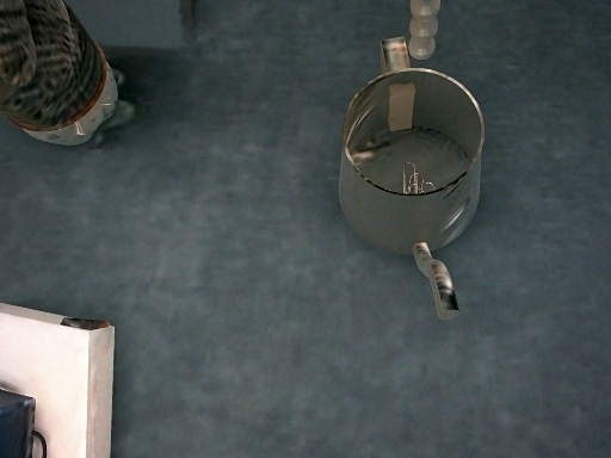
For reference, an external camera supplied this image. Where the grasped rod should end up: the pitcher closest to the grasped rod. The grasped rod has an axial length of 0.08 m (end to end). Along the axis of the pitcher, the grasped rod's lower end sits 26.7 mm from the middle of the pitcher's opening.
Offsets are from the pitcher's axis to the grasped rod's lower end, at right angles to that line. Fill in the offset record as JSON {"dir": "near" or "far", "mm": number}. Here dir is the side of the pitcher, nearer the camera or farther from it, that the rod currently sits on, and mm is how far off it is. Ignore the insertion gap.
{"dir": "far", "mm": 24.9}

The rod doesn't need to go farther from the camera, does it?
No, it doesn't.

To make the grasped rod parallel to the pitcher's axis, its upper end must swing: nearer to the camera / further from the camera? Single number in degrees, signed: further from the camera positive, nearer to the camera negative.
6.4

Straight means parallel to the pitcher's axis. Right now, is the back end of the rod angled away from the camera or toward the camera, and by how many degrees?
Toward the camera, 6.4 degrees

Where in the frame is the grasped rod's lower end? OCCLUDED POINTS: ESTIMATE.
(421, 48)

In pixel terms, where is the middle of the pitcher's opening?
(412, 130)

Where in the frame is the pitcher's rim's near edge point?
(407, 193)

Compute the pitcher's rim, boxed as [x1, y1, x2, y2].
[344, 70, 480, 193]

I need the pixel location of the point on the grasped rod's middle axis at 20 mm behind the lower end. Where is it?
(423, 25)

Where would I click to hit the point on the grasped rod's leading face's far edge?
(422, 36)

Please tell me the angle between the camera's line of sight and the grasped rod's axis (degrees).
26.2

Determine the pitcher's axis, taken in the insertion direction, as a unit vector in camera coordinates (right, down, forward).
[0.13, 0.29, 0.95]

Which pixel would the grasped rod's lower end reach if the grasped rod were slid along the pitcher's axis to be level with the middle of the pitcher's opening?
(418, 81)
